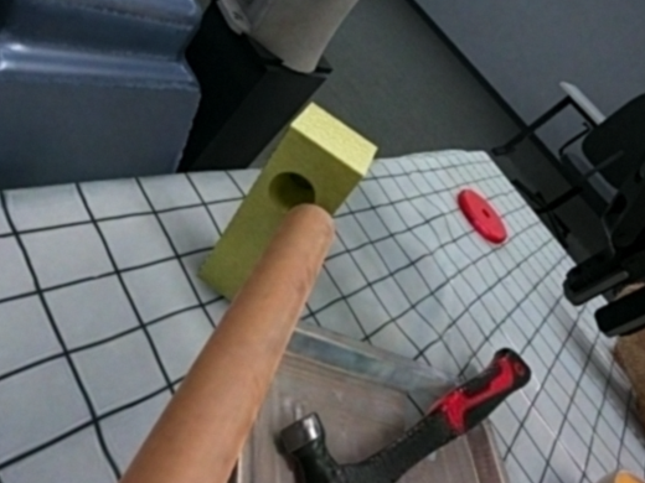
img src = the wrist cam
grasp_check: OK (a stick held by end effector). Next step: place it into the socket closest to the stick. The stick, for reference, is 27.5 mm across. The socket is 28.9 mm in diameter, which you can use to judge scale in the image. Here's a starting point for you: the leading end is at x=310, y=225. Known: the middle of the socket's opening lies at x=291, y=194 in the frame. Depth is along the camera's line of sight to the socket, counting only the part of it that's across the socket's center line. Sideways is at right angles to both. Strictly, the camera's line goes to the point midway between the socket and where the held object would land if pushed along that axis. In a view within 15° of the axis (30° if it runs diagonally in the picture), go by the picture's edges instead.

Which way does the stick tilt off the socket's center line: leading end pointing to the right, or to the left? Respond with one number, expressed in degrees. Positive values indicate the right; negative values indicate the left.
-1
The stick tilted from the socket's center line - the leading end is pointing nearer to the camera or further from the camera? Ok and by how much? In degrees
Nearer, 1°
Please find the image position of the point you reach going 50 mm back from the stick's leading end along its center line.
x=279, y=283
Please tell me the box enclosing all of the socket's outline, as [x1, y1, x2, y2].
[268, 171, 315, 215]
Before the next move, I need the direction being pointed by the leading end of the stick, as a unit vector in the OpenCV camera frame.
[0.30, -0.45, 0.84]
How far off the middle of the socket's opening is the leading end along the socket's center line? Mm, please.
27 mm
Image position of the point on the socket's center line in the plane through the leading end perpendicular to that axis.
x=275, y=216
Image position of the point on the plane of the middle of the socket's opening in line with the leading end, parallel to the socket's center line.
x=323, y=201
